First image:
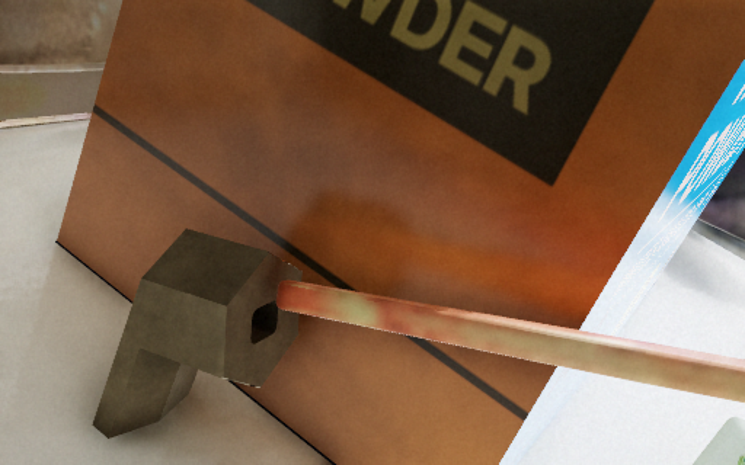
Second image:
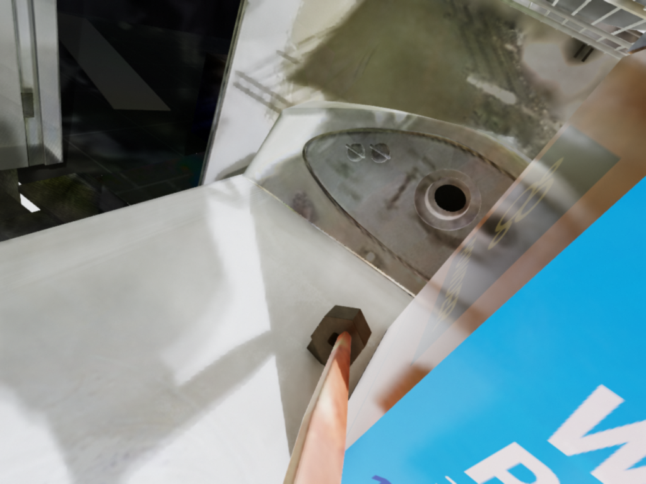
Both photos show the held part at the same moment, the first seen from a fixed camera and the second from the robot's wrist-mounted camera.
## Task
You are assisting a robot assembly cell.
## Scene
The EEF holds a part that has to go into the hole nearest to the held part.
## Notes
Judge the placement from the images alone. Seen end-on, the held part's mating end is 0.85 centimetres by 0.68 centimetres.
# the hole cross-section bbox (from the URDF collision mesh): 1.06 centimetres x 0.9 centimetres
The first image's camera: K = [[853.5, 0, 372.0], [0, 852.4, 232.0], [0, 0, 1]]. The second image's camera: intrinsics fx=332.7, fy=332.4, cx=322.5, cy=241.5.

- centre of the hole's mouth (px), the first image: x=264, y=321
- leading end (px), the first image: x=279, y=293
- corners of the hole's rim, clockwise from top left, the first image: x=252, y=311, x=278, y=298, x=276, y=332, x=250, y=346
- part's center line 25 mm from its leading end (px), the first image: x=378, y=312
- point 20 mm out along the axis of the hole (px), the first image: x=336, y=345
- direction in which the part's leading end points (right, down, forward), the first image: [-0.94, -0.15, 0.32]
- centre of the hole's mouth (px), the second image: x=336, y=341
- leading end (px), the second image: x=344, y=336
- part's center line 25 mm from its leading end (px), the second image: x=340, y=355
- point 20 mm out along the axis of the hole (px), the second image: x=327, y=355
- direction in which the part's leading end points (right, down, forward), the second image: [0.16, -0.14, 0.98]
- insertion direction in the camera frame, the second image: [0.30, -0.09, 0.95]
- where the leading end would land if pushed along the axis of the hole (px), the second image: x=345, y=334
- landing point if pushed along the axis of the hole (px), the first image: x=271, y=290
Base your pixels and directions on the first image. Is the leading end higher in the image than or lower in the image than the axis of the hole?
higher
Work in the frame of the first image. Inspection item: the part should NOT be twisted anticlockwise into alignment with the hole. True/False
False
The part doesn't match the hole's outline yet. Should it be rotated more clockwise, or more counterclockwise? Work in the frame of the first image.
It should be rotated more counterclockwise.
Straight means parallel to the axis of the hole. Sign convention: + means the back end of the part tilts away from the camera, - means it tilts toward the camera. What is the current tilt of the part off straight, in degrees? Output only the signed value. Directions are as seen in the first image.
+7
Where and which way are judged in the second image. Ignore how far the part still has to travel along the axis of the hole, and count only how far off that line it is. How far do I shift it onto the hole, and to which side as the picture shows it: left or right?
6 mm to the left
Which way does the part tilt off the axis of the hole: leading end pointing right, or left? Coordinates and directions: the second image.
left
